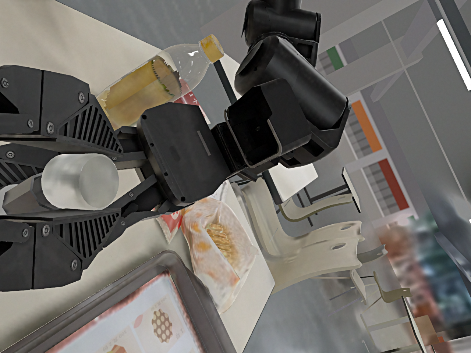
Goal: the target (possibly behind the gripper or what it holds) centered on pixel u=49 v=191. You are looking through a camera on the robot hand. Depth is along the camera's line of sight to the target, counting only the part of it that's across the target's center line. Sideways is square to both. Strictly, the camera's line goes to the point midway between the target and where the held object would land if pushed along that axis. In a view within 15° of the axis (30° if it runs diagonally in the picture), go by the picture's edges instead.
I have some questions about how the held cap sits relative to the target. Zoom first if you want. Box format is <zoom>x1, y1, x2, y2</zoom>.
<zoom>10, 130, 130, 250</zoom>
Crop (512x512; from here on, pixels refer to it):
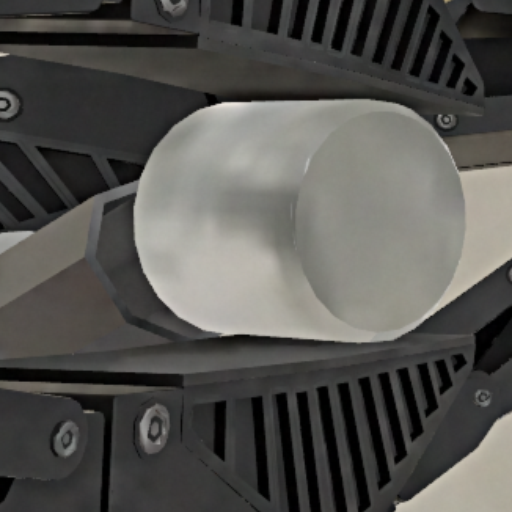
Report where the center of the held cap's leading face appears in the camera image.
(240, 218)
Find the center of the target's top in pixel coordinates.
(170, 261)
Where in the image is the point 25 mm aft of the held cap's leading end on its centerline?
(382, 221)
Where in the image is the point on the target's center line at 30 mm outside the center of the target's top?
(332, 166)
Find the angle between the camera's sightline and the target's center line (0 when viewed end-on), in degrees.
47°
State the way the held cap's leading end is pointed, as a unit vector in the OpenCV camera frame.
[-0.90, -0.01, 0.43]
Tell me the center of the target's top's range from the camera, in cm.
22.9 cm
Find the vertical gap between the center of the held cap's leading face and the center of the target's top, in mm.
13 mm
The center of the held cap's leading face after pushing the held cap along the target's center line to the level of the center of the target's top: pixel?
(169, 259)
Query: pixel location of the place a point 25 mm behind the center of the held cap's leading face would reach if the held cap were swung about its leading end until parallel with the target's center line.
(380, 135)
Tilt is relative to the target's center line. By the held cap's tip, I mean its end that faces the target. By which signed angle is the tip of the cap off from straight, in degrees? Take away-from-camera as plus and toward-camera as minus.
+15°
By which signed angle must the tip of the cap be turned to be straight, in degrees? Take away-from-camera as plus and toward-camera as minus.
-15°
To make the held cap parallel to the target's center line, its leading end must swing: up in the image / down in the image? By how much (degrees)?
Down, 21°
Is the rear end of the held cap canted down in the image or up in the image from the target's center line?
Down
